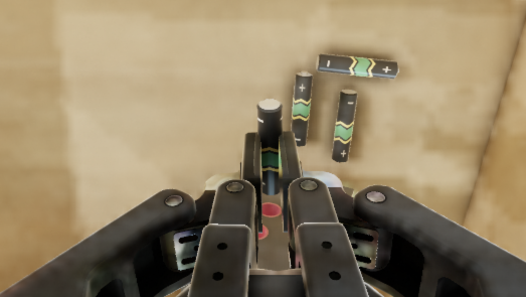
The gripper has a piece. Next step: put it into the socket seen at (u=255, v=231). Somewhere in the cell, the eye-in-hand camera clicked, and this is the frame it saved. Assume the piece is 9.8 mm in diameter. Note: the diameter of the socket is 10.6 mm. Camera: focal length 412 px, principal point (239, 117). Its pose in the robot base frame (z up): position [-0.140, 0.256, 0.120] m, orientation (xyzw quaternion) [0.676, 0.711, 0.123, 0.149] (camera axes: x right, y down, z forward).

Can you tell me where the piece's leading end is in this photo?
(271, 190)
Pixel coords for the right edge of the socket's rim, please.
(266, 232)
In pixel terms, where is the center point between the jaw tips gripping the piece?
(270, 152)
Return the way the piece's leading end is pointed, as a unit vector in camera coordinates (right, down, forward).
[0.05, 0.84, 0.54]
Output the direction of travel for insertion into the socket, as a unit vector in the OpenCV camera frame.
[-0.04, 0.92, 0.38]
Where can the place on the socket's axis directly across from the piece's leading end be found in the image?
(258, 183)
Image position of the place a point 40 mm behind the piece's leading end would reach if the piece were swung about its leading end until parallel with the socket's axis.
(278, 103)
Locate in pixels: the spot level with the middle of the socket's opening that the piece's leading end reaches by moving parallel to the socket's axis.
(266, 239)
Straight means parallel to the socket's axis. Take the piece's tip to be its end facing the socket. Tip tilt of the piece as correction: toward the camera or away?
As correction, the tip should be tilted 11° toward the camera.
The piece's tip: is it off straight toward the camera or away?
Away, by 11°.
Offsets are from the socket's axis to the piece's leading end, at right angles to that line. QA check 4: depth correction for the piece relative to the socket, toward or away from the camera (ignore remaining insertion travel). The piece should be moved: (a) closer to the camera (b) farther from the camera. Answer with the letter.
b
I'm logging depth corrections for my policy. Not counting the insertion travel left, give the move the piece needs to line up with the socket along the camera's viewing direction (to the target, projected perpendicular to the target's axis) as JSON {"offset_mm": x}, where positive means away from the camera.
{"offset_mm": 5.5}
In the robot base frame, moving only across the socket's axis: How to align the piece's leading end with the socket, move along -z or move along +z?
-z
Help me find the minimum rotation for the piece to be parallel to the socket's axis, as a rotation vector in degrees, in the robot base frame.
[0, -11, -5]
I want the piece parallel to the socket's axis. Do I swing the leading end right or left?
Left
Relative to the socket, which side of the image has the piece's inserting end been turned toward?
Right
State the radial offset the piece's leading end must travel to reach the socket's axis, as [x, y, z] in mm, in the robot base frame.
[0.0, -5.4, -5.7]
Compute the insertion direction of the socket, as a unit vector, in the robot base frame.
[1.00, 0.00, 0.00]
